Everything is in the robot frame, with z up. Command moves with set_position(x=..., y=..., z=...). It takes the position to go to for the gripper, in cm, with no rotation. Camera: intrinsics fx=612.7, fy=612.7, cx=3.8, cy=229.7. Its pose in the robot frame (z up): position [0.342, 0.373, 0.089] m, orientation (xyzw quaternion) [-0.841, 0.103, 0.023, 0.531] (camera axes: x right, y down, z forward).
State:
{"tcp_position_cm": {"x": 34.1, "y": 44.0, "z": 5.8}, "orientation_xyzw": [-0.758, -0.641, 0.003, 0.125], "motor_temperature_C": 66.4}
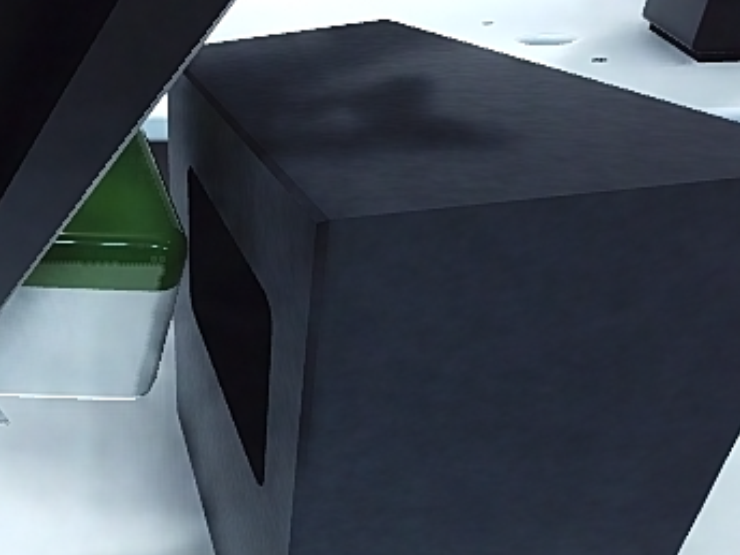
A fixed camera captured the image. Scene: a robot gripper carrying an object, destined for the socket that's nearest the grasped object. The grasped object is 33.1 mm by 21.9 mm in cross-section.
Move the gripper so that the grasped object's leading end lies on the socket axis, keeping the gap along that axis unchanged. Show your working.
Now at {"x": 34.1, "y": 44.0, "z": 5.8}
Move by {"x": -0.1, "y": -0.5, "z": -0.7}
x: 34.1 - 0.1 = 34.0
y: 44.0 - 0.5 = 43.5
z: 5.8 - 0.7 = 5.1
Final answer: set_position(x=34.0, y=43.5, z=5.1)
